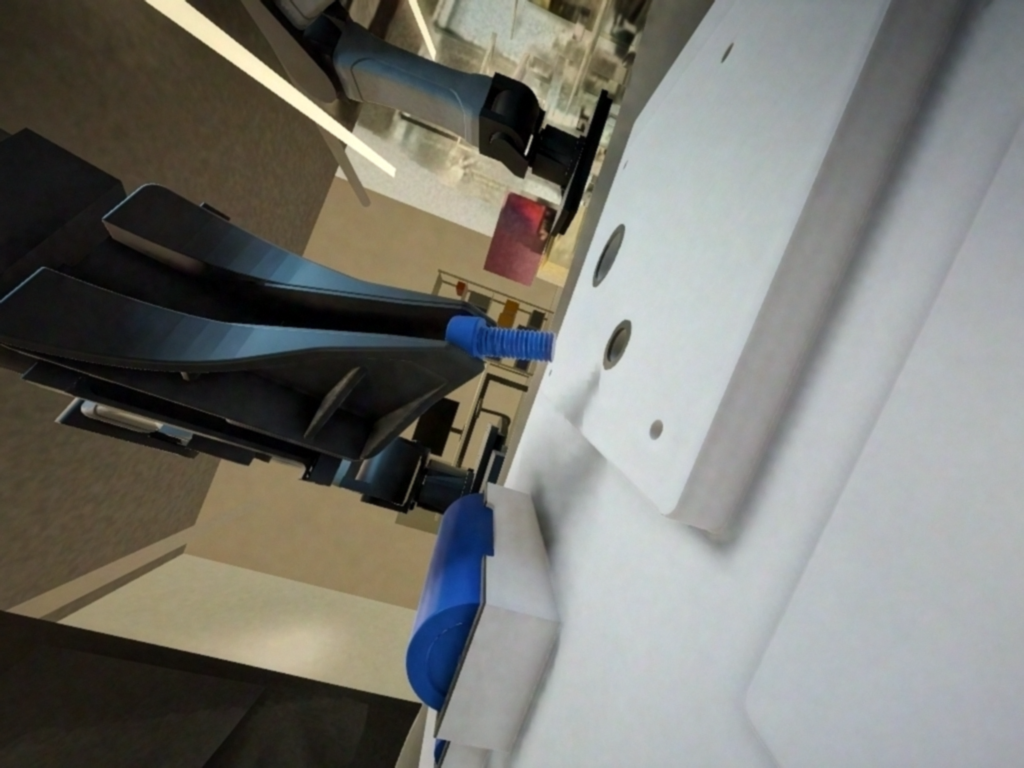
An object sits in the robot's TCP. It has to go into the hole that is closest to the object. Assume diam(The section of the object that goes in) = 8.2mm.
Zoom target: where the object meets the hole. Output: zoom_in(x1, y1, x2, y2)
zoom_in(390, 230, 630, 470)
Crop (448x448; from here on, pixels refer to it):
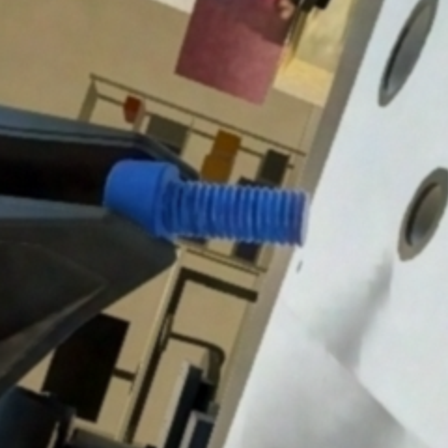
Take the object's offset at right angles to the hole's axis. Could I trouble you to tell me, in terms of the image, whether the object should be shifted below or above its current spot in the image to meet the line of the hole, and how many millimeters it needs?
Above, 5.9 mm
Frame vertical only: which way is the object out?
Toward the bottom
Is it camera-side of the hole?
No.
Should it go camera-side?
Yes.
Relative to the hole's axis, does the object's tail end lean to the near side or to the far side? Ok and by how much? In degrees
Far side, 18°
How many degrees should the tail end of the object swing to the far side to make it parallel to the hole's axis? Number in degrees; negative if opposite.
-18
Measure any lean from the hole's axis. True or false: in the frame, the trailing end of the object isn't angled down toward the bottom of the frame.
False
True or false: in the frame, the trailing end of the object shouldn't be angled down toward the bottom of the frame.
True
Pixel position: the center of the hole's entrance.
(422, 214)
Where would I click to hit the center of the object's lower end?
(305, 219)
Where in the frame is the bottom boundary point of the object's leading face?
(302, 248)
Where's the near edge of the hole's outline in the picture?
(435, 217)
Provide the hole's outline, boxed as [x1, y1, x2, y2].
[405, 181, 441, 246]
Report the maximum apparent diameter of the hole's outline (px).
69 px
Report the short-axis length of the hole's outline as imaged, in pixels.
25 px
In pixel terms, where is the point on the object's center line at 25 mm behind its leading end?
(141, 204)
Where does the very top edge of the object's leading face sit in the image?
(308, 189)
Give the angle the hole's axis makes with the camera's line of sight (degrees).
69°
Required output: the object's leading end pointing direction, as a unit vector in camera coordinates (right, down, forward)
[0.97, 0.12, -0.23]
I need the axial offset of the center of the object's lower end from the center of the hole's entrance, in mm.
13.0 mm
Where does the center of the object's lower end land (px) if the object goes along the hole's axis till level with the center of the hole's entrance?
(389, 249)
